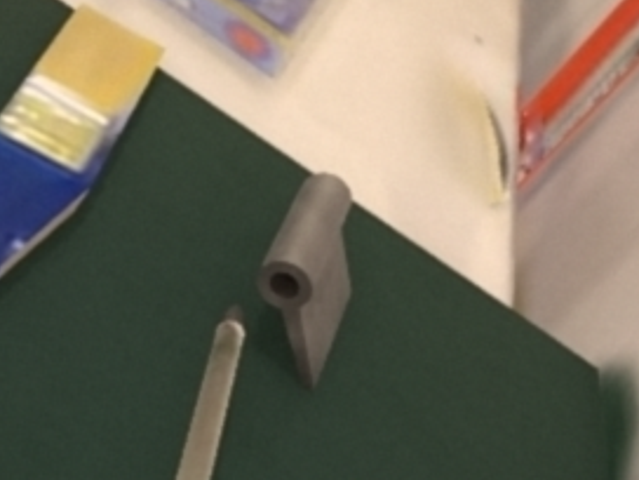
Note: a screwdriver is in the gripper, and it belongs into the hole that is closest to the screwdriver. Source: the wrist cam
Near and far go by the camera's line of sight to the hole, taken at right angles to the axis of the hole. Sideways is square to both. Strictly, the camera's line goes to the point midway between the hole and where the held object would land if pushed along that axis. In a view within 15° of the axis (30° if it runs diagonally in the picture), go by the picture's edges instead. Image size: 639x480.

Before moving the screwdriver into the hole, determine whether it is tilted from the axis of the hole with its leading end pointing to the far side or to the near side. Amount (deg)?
7.8° to the far side
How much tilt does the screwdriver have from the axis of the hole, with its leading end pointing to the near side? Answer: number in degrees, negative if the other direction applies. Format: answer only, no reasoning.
-7.8
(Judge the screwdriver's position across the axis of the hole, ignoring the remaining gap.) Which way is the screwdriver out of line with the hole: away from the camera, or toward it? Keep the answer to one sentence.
It is out of line toward the camera.
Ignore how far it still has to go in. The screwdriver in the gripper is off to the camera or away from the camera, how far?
To the camera, 1.6 mm.
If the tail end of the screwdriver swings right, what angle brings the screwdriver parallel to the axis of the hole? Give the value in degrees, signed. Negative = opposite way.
-7.8
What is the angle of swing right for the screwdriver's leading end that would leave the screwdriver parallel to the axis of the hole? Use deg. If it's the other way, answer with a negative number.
7.8
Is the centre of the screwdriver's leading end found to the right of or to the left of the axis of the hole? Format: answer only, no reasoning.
Left
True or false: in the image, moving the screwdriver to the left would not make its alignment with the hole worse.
False
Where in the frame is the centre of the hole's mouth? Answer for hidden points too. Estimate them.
(284,285)
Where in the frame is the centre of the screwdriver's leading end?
(236,308)
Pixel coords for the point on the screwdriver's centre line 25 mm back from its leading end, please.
(221,371)
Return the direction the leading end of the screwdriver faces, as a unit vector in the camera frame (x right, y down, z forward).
[0.06, -0.33, 0.94]
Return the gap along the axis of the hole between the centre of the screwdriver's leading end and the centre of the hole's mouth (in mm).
17.6
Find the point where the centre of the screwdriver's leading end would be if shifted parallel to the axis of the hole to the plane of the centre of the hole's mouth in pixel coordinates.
(258,266)
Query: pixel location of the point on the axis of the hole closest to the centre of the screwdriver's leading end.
(264,328)
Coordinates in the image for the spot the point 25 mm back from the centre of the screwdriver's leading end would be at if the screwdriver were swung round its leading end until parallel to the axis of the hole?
(201,376)
